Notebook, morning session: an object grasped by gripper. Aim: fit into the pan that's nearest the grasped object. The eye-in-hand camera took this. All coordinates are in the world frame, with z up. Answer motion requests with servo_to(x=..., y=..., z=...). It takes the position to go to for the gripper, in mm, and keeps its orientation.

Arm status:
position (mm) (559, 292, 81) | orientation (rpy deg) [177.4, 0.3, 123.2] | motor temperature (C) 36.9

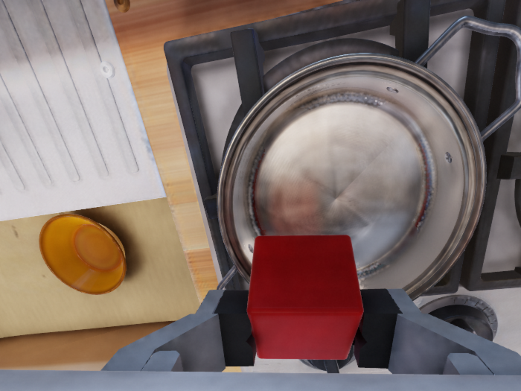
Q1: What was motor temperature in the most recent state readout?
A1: 36.9 C
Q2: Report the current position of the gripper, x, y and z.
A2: (559, 292, 81)
